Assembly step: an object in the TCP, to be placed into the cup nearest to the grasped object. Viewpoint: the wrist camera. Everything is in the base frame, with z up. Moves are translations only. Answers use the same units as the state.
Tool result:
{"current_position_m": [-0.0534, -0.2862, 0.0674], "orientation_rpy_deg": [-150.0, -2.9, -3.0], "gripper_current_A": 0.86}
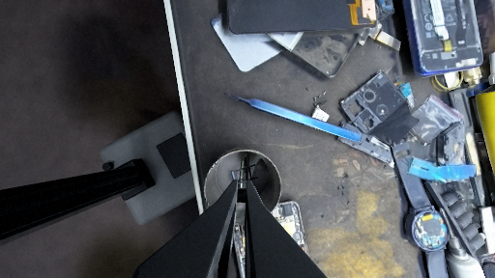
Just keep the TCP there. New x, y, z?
[-0.0534, -0.2862, 0.0674]
